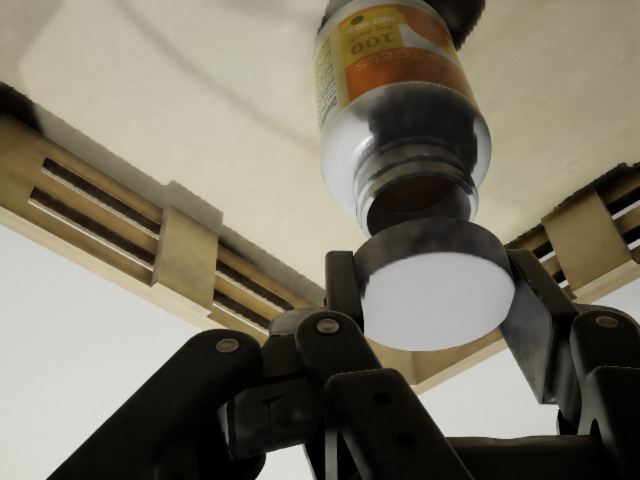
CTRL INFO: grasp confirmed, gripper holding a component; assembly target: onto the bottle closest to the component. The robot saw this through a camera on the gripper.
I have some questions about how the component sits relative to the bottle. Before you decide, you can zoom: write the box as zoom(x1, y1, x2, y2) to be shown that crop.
zoom(200, 70, 590, 460)
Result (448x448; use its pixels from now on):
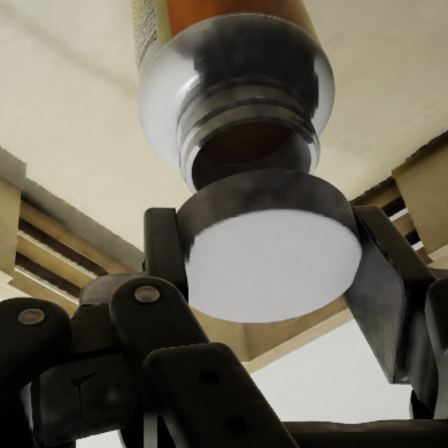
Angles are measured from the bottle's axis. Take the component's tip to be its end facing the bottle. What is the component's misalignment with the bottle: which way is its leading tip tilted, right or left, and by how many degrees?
Right, 3 degrees
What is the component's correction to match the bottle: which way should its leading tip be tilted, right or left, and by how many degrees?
Left, 3 degrees
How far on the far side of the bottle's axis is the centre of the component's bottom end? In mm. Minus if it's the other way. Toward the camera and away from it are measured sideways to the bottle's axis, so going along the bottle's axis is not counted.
-12
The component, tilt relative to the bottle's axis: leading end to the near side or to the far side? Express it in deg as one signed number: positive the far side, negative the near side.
-3
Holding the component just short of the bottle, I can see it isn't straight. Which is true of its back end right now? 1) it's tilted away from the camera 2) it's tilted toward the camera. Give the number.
1
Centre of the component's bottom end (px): x=260, y=232
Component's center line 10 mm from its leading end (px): x=266, y=268
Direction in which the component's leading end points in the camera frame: [-0.02, -0.74, 0.67]
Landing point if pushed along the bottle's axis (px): x=238, y=137
